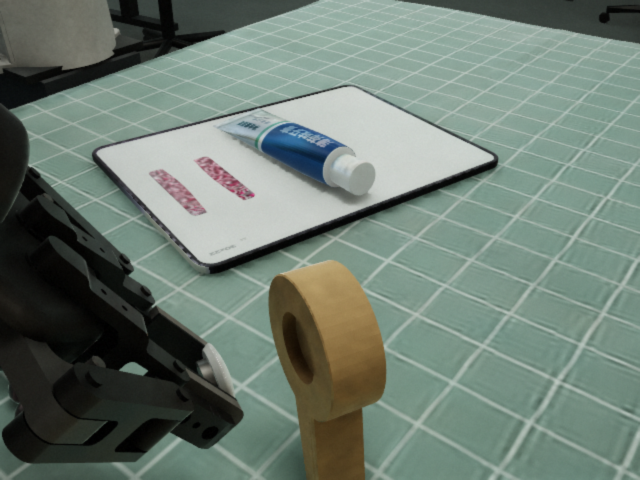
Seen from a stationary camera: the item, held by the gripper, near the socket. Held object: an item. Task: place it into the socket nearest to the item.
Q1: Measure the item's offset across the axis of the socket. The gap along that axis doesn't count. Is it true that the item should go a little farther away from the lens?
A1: No
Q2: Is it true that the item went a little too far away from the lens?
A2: Yes
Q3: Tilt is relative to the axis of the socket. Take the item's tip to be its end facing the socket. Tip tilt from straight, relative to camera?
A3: 5° toward the camera.
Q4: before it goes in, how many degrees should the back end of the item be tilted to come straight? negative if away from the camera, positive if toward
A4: +5°
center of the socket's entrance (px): (297, 348)
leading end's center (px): (228, 373)
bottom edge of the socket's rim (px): (308, 384)
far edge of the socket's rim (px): (287, 351)
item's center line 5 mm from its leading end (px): (217, 378)
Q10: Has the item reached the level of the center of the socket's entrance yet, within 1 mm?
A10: no
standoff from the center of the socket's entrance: 30.1 mm
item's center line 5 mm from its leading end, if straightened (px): (217, 377)
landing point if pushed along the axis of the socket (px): (295, 351)
